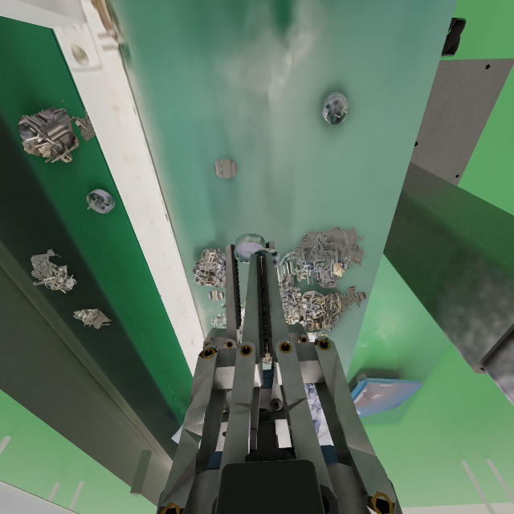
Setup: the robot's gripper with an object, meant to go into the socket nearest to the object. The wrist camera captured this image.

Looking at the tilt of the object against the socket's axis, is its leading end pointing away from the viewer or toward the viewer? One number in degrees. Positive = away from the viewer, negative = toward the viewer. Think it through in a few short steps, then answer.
If it were straight, the object would be seen about 36° from end-on
It's seen about 35° from end-on
Its tail end leans 36 - 35 = 1° toward the viewer, so its leading end points away from the viewer
Answer: +1
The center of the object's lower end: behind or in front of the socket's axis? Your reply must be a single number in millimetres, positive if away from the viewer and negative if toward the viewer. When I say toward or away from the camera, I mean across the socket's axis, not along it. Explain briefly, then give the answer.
Leading end at (266, 258), socket at (250, 252)
Gap along the axis ≈ 6.9 mm
Pushed straight in, it lands at (265, 253)
Its miss has a component of 2.0 px away from the viewer
Scale that way ≈ 0.98 px/mm
Offset = 2.0 / 0.98 = 2.0 mm
Answer: +2.0
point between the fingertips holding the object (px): (261, 266)
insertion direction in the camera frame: [-0.03, -0.58, 0.81]
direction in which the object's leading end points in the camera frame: [-0.02, -0.57, 0.82]
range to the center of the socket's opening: 20.7 cm
